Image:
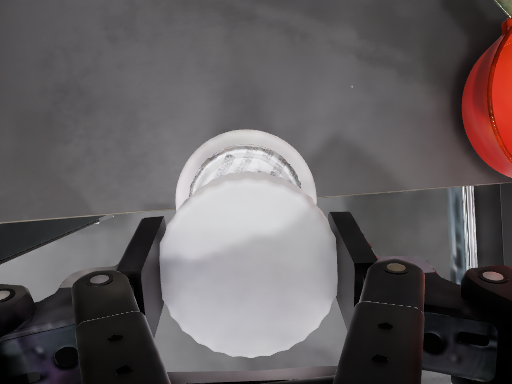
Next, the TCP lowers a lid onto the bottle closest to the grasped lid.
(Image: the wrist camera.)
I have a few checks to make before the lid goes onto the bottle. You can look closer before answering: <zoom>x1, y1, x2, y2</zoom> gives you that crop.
<zoom>90, 90, 380, 380</zoom>
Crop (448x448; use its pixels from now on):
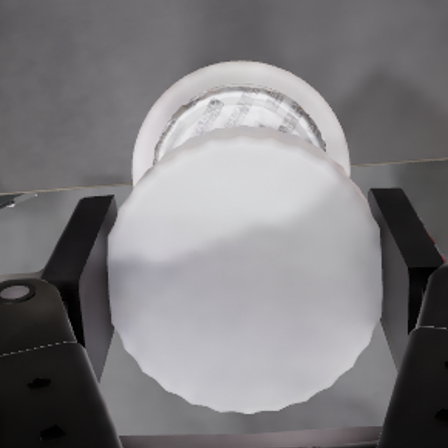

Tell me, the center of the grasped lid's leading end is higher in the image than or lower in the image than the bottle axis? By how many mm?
Lower, 14 mm

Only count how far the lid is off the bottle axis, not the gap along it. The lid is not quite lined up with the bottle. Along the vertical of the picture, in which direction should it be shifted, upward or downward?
Upward

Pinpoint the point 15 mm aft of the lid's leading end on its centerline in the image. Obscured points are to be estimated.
[245, 272]

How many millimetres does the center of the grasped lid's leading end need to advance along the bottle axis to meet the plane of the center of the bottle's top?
Unclear when looking along the axis: roughly 19 to 39 mm. A side view would settle it.

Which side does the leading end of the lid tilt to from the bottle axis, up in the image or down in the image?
Up

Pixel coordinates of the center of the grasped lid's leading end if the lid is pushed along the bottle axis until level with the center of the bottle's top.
[245, 237]

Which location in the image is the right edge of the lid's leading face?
[376, 254]

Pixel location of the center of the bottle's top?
[241, 176]

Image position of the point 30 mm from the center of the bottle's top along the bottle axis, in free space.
[242, 187]

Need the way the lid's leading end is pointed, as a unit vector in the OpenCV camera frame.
[0.00, -0.10, 1.00]
